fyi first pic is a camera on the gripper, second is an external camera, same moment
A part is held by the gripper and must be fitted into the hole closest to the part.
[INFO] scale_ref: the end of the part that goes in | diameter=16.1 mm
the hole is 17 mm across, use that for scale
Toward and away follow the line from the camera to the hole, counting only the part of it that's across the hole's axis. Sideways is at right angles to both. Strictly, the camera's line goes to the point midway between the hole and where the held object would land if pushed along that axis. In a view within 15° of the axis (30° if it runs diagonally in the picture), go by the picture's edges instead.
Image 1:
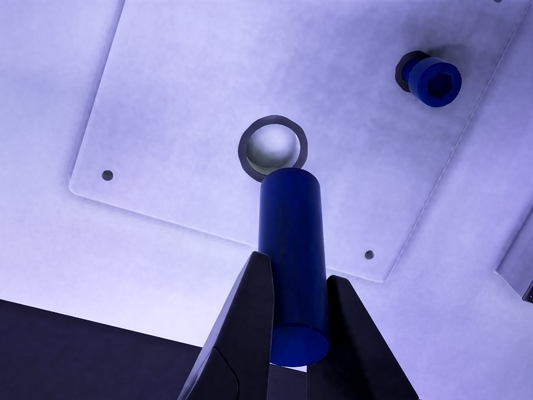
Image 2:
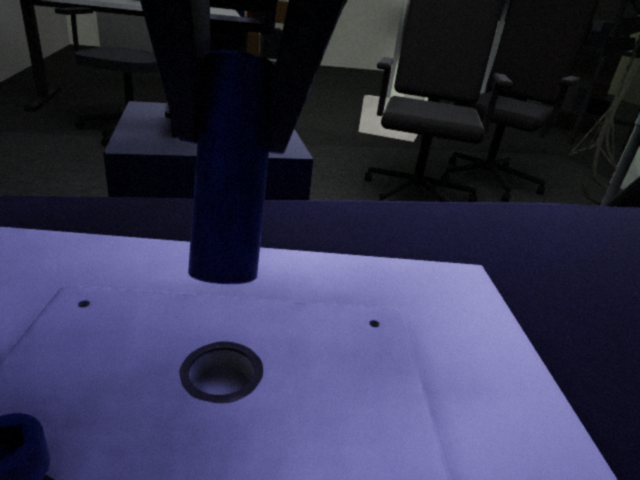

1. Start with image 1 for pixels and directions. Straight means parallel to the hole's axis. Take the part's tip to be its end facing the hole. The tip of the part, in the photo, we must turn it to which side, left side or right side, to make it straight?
left

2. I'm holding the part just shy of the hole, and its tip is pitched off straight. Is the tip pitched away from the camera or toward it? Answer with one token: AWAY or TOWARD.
TOWARD
